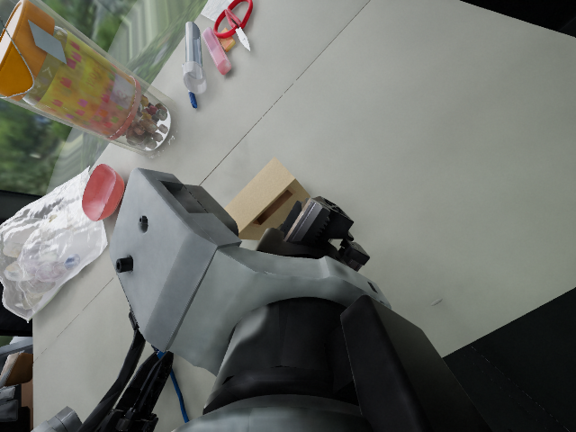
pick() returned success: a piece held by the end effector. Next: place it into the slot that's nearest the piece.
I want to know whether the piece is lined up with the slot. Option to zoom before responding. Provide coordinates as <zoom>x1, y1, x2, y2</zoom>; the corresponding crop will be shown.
<zoom>200, 130, 330, 260</zoom>
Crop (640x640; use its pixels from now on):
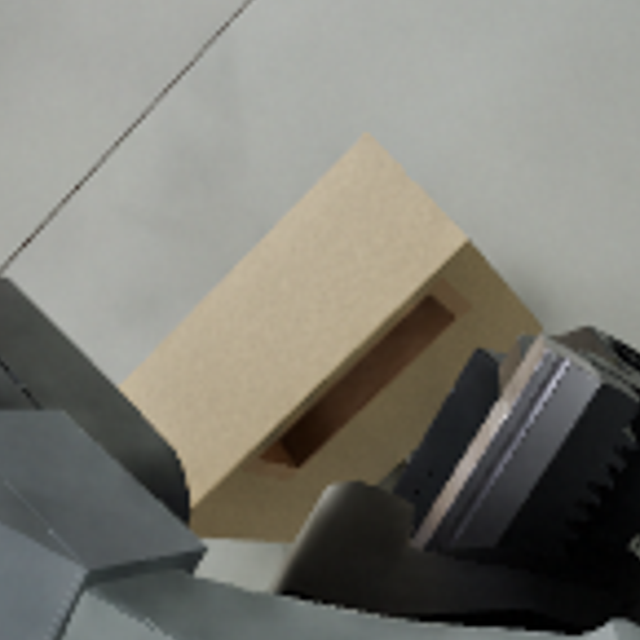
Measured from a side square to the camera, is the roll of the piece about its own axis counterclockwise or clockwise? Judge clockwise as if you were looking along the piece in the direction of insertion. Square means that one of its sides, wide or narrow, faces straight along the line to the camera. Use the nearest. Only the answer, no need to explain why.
Counterclockwise
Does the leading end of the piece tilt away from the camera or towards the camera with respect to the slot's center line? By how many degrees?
Away, 5 degrees
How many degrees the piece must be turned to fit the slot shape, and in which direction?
13° clockwise
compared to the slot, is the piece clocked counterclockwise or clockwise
counterclockwise
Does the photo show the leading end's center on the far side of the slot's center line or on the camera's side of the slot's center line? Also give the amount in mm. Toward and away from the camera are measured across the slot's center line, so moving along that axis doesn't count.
Hard to tell from this view: somewhere between 25 mm to the camera's side and 15 mm to the camera's side. I'd look again from closer, or from another side.
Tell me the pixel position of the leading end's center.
(428, 465)
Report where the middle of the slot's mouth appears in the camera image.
(359, 386)
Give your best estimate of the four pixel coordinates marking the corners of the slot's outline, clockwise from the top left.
(257, 459), (429, 293), (457, 317), (298, 468)
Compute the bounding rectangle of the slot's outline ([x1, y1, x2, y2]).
[257, 293, 457, 468]
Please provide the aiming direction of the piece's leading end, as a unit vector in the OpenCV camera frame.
[-0.71, -0.56, 0.42]
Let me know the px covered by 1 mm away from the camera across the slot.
1.8
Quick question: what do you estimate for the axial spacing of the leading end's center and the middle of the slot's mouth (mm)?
33 mm
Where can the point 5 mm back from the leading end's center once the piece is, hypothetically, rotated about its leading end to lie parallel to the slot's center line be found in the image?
(443, 483)
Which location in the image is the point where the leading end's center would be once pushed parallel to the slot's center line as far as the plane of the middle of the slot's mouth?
(341, 355)
